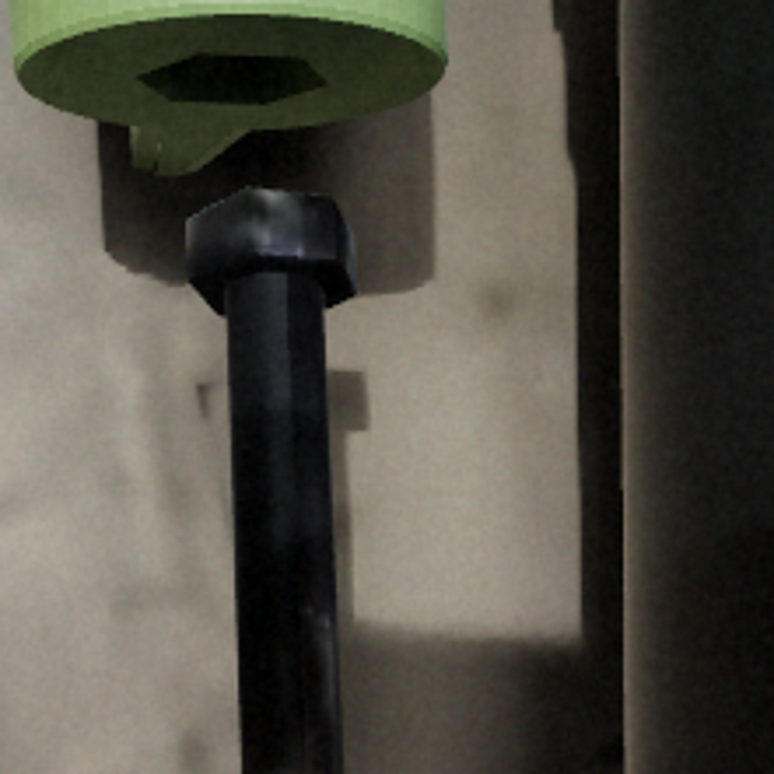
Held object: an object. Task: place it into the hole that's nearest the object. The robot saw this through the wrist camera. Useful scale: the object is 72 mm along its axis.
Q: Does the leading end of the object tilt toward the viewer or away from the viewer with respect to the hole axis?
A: Away

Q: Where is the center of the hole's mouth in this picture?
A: (233, 80)

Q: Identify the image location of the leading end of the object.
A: (271, 224)

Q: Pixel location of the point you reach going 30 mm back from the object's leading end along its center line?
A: (286, 612)

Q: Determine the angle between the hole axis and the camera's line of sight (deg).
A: 75.3 degrees

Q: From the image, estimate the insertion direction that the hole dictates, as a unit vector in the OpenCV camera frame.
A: [-0.04, -0.99, -0.13]

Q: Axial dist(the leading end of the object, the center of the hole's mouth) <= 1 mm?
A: No

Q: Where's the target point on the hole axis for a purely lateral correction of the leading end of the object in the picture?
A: (240, 224)

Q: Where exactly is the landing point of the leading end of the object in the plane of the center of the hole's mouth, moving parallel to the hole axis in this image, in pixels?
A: (264, 80)

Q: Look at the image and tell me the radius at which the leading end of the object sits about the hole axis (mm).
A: 2.3 mm
